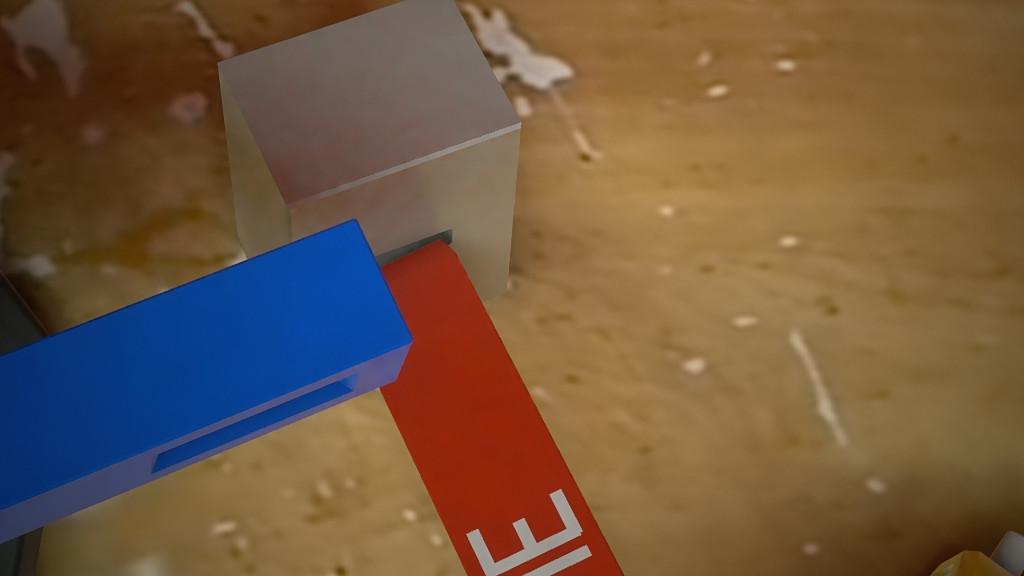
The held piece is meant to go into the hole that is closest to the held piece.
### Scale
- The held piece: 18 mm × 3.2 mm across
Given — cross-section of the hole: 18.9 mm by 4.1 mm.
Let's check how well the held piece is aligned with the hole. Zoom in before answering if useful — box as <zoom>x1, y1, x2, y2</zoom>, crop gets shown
<zoom>170, 40, 640, 510</zoom>
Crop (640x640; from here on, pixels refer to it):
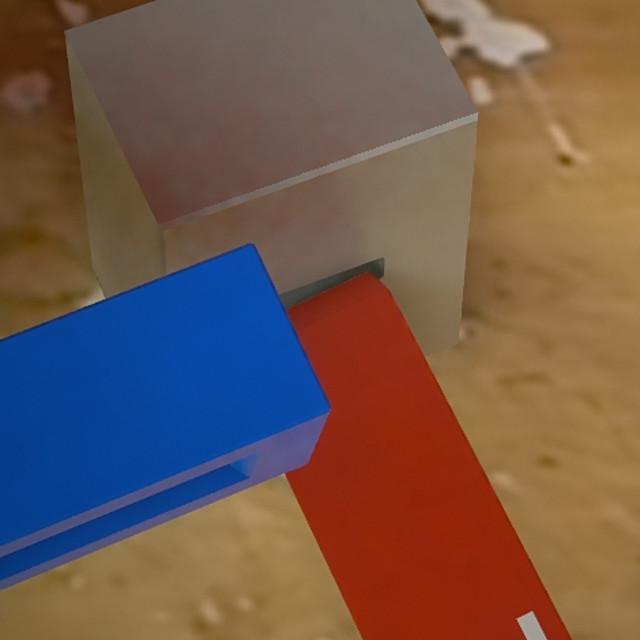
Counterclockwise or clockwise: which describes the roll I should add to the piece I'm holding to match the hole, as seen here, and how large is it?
Clockwise, 11°.
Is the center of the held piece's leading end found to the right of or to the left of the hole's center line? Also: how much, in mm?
left, 1 mm
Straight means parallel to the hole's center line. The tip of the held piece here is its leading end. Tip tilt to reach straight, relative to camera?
7° toward the camera.
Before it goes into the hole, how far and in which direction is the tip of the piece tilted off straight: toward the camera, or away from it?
7° away from the camera
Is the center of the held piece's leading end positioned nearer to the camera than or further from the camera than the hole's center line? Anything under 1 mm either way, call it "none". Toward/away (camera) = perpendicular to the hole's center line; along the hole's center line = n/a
none
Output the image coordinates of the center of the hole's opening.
(302, 296)
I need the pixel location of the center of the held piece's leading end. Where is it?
(300, 305)
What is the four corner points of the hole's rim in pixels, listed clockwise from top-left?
(217, 316), (384, 256), (384, 277), (218, 337)
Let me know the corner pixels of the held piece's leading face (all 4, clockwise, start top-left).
(224, 334), (370, 265), (375, 276), (229, 344)
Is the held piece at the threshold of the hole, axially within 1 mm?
yes
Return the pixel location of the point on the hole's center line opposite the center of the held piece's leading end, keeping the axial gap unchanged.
(304, 301)
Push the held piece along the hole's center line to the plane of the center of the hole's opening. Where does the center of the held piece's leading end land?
(297, 300)
